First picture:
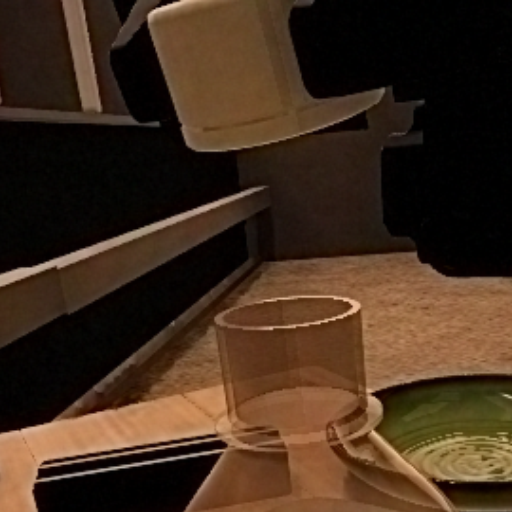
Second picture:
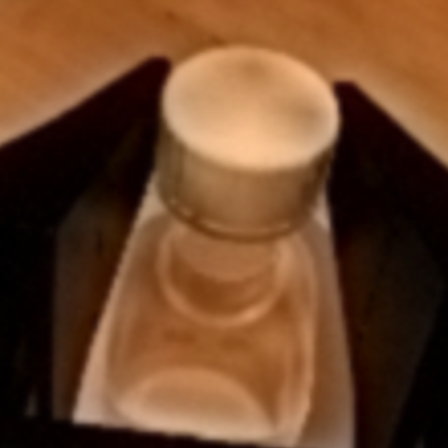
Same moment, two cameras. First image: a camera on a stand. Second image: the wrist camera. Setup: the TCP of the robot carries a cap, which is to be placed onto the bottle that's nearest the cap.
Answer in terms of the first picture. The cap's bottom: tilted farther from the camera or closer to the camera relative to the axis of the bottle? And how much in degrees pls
Farther, 11°

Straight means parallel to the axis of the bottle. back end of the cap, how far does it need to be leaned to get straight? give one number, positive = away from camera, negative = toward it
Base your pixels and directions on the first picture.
+11°

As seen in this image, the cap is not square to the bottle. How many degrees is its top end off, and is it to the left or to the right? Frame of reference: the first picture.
9 degrees, to the left

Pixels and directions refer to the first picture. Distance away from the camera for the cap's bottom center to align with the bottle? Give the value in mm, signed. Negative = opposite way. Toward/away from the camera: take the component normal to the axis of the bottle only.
-3.6
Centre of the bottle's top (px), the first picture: (287, 311)
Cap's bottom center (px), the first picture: (285, 119)
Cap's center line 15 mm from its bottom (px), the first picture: (258, 13)
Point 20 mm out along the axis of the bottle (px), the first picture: (274, 186)
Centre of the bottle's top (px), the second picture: (228, 225)
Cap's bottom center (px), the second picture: (238, 176)
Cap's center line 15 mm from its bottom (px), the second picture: (248, 118)
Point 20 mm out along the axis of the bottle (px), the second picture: (235, 180)
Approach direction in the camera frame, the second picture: [-0.07, 0.62, 0.78]
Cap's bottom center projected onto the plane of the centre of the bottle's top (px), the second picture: (226, 245)
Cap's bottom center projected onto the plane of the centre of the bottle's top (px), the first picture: (303, 305)

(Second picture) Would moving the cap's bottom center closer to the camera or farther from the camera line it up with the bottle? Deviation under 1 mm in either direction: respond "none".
Farther

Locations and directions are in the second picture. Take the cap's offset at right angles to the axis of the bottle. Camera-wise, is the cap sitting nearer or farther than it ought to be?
nearer
